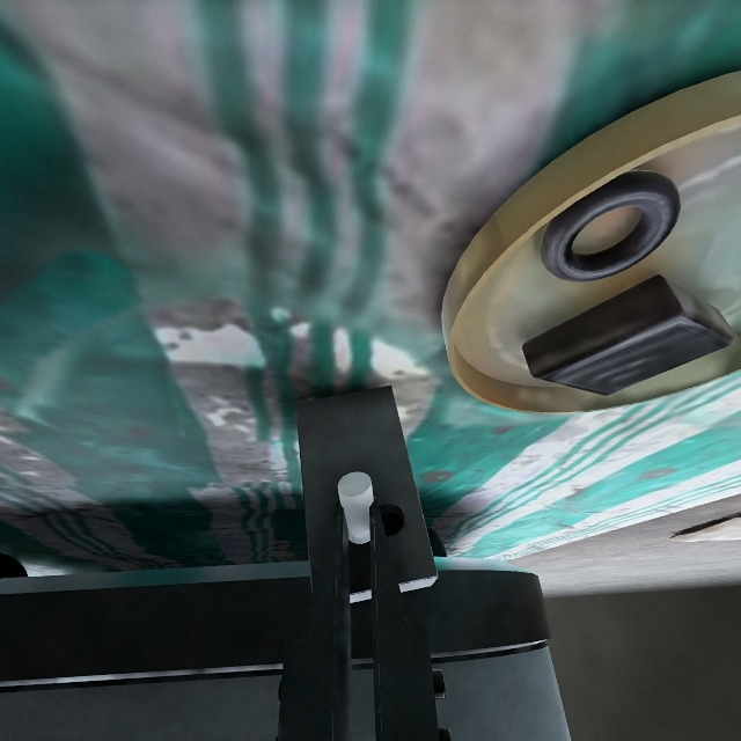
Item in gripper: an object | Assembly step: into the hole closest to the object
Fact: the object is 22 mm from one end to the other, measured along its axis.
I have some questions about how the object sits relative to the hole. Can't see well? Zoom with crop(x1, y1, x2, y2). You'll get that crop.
crop(290, 470, 420, 600)
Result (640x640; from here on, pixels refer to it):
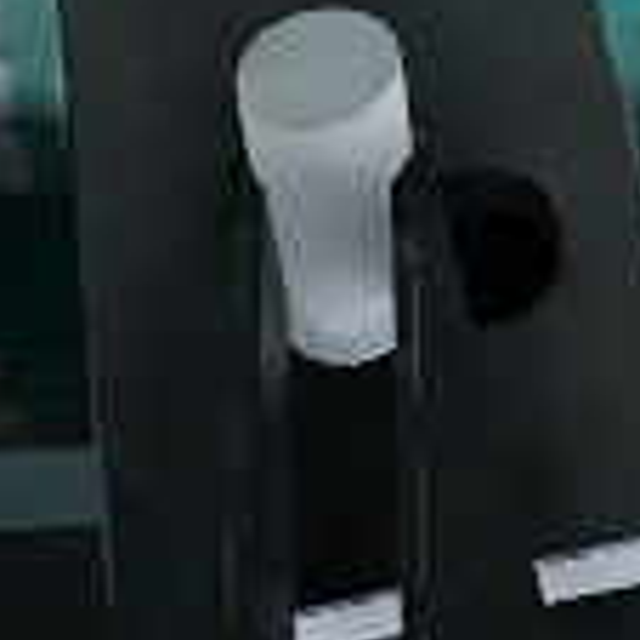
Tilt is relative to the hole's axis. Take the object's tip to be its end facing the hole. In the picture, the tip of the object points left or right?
right
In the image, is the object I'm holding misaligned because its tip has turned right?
Yes
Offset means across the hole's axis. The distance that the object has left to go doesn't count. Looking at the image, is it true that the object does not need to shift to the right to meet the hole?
No
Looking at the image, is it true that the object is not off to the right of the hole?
Yes
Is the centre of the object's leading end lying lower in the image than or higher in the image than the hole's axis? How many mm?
Lower, 4.7 mm
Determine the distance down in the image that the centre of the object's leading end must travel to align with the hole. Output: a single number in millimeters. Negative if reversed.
-4.7
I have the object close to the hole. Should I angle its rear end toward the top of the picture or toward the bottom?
Bottom
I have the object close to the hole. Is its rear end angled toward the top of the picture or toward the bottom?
Top
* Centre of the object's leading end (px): (355, 304)
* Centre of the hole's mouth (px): (476, 243)
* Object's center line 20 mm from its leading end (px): (303, 90)
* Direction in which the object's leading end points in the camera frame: [0.14, 0.83, 0.54]
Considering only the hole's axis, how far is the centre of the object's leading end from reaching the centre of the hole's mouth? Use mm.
Can't tell exactly from nearly end-on: roughly 0 to 10 mm. A look from the side would help.
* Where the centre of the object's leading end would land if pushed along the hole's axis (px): (362, 320)
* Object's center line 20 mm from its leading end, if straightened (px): (323, 233)
